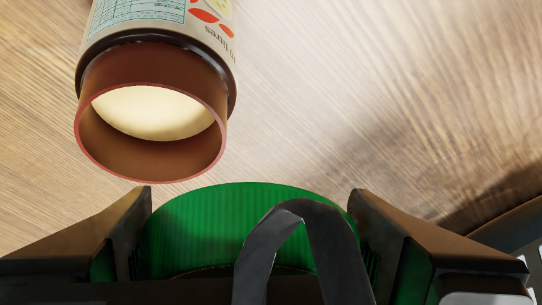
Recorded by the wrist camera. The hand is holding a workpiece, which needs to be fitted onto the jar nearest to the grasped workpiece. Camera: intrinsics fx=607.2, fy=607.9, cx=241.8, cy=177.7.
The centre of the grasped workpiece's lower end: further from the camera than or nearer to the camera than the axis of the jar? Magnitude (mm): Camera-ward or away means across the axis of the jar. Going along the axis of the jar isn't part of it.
nearer, 17.7 mm
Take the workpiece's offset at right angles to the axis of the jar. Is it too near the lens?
Yes
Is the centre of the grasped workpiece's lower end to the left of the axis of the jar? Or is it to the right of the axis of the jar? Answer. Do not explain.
right
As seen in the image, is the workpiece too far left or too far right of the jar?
Too far right
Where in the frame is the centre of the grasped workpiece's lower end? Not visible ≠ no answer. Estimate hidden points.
(249, 246)
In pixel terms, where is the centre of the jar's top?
(150, 138)
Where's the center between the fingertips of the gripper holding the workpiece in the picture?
(249, 209)
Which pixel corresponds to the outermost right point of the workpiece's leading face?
(355, 251)
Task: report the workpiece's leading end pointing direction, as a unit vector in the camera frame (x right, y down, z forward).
[0.00, -0.80, 0.60]
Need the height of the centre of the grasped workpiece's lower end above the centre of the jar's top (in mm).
57.7 mm
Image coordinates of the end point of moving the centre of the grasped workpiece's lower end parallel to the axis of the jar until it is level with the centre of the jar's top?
(248, 112)
